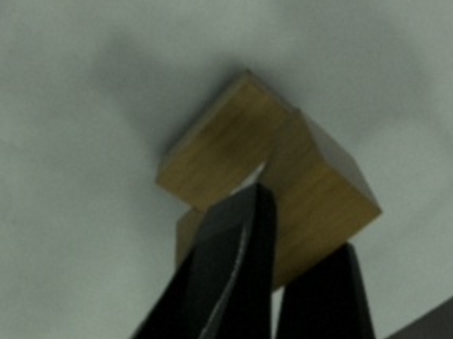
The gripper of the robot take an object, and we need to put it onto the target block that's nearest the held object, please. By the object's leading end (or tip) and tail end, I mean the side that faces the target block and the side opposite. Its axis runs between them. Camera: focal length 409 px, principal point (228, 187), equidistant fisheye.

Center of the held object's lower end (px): (263, 191)
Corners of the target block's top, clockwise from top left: (249, 79), (305, 126), (206, 217), (152, 183)
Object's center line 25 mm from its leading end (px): (275, 244)
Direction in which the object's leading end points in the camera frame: [-0.08, -0.61, 0.79]
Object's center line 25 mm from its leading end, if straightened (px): (269, 242)
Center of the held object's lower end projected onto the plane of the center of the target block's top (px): (258, 152)

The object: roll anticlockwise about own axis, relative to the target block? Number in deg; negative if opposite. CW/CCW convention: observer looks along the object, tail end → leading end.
-1

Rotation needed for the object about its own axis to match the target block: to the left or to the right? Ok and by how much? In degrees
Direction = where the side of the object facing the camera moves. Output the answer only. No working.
Left, 1°

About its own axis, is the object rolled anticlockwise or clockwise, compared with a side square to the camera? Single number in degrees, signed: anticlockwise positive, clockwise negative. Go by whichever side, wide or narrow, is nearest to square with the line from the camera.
35

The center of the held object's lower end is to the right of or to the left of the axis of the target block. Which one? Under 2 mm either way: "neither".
Right

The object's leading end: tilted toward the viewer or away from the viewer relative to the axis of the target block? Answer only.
Toward

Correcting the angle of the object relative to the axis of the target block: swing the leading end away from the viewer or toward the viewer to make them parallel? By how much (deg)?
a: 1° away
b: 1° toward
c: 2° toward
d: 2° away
d
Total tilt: 4°
